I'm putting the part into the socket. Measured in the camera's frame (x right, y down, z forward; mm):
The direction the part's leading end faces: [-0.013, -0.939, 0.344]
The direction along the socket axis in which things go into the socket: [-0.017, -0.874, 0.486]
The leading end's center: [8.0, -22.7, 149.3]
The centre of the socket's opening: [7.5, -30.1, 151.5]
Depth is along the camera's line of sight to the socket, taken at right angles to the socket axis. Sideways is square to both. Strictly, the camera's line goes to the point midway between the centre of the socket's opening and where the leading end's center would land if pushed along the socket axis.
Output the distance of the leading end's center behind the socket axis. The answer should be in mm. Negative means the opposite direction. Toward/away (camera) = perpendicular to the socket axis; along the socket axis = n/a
1.7
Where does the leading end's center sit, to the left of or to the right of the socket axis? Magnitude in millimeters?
0.3 mm right
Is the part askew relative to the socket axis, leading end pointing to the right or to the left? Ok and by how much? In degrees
1° right
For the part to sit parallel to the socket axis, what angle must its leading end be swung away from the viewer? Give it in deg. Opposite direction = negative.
9
